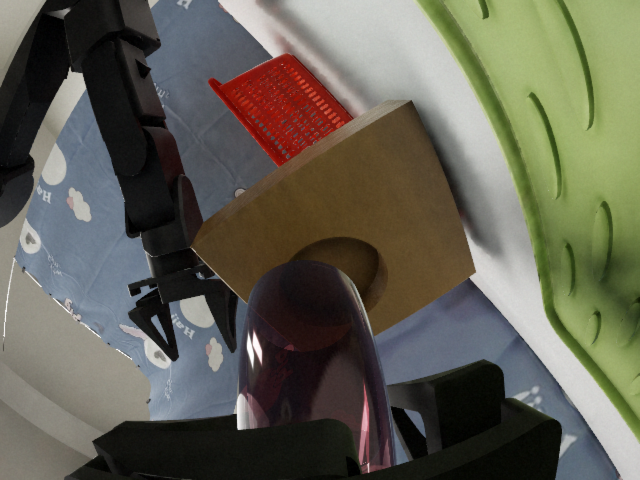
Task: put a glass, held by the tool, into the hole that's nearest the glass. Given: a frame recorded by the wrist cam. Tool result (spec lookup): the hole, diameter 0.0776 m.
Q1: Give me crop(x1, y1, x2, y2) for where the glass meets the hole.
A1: crop(120, 140, 460, 480)
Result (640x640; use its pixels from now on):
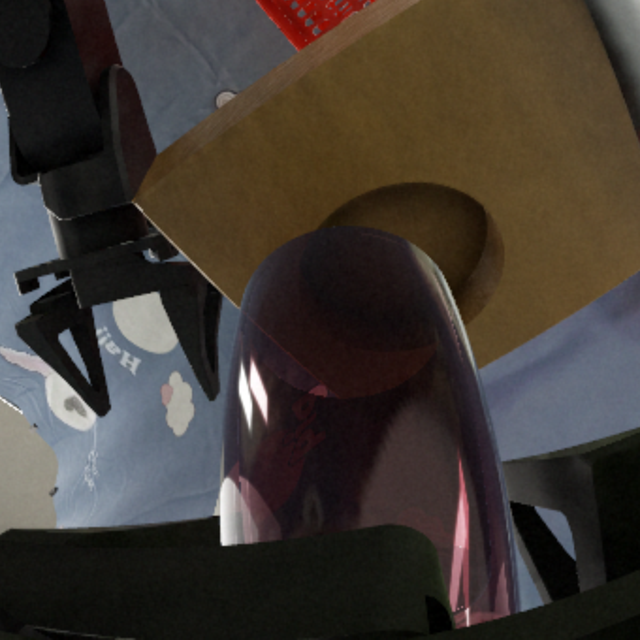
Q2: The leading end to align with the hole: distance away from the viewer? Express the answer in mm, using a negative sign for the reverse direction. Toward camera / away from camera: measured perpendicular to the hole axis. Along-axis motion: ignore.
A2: -5.7
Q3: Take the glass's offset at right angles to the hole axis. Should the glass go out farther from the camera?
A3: No
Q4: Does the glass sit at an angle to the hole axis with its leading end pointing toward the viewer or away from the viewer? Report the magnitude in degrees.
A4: away, 9 degrees
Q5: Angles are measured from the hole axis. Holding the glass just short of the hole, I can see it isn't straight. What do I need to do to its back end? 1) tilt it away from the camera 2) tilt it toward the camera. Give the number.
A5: 1
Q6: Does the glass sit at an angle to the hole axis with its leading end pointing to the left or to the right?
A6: right
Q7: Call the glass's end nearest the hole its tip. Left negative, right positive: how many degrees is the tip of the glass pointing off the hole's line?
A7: 2°
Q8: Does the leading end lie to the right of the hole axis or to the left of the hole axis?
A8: left
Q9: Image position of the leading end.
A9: [347, 323]
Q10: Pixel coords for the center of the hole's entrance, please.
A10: [404, 276]
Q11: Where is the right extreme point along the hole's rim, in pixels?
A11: [504, 251]
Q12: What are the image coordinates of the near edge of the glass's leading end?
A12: [322, 228]
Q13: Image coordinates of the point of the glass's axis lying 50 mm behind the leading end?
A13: [355, 421]
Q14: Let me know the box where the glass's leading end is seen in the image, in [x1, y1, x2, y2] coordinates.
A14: [240, 225, 452, 402]
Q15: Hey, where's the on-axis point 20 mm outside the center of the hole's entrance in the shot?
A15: [415, 311]
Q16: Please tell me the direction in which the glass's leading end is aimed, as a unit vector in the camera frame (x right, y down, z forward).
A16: [-0.09, -0.32, 0.94]
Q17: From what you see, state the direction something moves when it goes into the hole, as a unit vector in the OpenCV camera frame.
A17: [-0.15, -0.46, 0.88]
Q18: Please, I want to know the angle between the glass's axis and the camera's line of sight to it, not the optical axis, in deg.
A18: 34 degrees
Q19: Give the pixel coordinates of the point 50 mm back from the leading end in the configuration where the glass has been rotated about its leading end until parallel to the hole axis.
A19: [365, 437]
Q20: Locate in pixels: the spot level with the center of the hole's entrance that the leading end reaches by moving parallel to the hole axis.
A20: [344, 302]
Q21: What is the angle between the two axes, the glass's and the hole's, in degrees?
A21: 9 degrees
